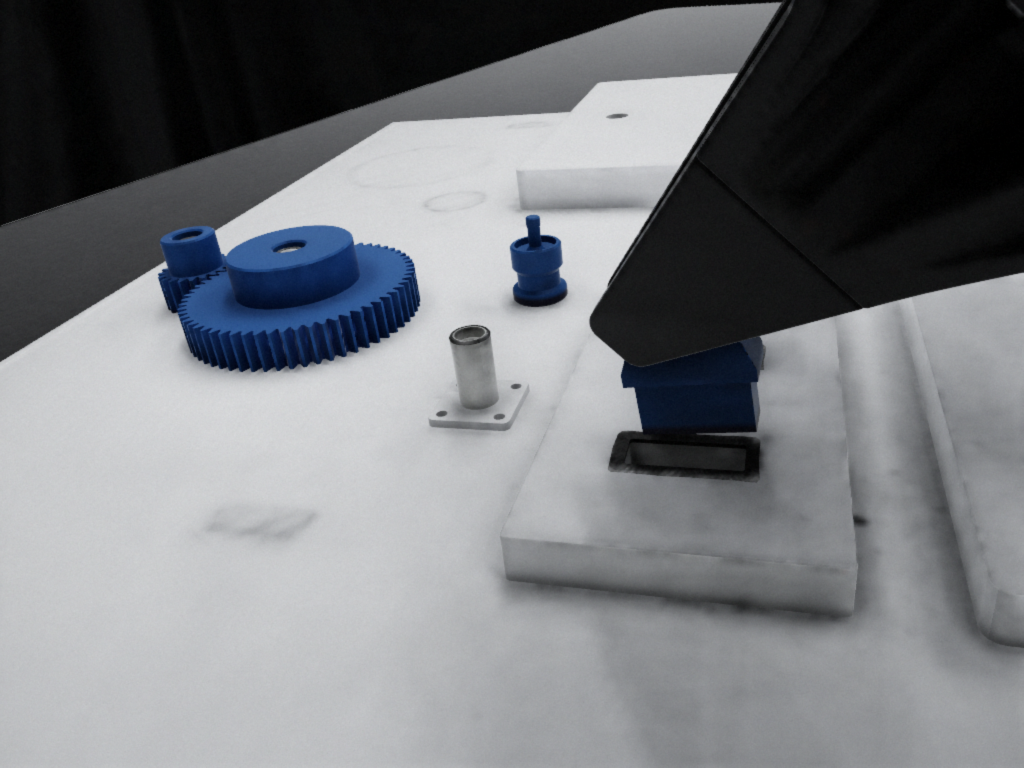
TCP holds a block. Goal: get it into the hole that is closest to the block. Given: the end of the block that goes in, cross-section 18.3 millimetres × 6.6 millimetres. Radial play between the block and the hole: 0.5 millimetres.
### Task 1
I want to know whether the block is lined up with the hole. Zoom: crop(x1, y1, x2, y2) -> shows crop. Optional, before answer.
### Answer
crop(560, 270, 870, 580)
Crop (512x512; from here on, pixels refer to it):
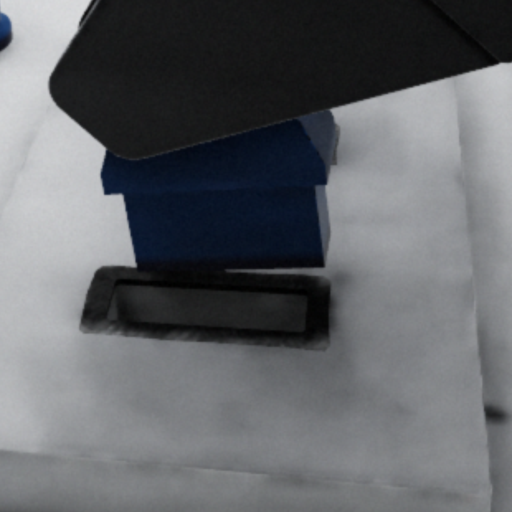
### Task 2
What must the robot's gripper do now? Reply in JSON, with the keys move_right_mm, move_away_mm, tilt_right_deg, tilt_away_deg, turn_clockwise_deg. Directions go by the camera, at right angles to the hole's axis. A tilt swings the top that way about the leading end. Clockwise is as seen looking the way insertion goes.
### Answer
{"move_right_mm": -2.7, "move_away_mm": -3.2, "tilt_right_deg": 7, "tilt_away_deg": -1, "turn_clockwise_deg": -3}
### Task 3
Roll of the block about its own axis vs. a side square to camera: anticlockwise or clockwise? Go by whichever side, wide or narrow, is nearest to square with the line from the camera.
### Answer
clockwise
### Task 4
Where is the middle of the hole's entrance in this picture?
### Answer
(206, 304)
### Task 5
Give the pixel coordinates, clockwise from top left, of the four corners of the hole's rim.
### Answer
(115, 278), (309, 288), (305, 332), (103, 319)
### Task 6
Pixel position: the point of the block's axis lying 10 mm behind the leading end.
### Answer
(219, 164)
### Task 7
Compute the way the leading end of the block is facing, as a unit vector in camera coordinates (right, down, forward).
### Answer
[0.23, 0.87, 0.44]
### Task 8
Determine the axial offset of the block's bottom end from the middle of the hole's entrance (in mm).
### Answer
4 mm
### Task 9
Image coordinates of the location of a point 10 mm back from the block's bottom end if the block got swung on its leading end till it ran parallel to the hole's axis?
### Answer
(232, 164)
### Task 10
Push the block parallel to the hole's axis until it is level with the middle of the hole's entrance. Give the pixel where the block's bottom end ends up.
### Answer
(233, 286)
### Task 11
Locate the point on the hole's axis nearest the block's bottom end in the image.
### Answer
(205, 269)
